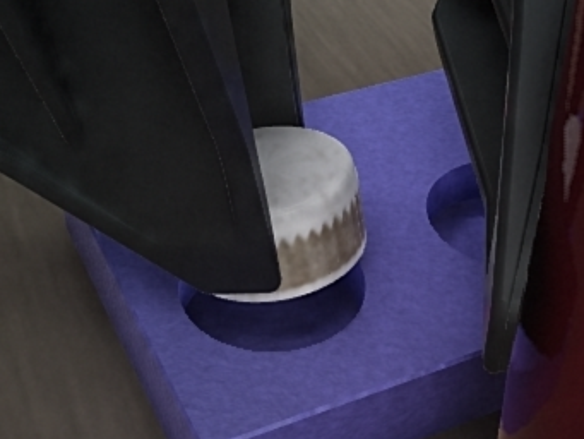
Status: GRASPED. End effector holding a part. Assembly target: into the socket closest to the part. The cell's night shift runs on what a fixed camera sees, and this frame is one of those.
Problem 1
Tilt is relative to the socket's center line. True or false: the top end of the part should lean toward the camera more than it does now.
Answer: True
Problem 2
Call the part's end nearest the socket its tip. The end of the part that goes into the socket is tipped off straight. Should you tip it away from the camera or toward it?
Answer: away
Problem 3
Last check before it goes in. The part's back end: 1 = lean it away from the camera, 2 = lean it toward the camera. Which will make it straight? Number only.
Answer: 2
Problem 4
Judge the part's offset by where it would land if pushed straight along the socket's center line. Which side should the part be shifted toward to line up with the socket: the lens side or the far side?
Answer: the lens side
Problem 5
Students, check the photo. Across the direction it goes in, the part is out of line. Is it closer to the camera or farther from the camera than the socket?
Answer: Farther
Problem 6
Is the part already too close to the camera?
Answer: No
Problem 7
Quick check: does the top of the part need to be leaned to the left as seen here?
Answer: No.
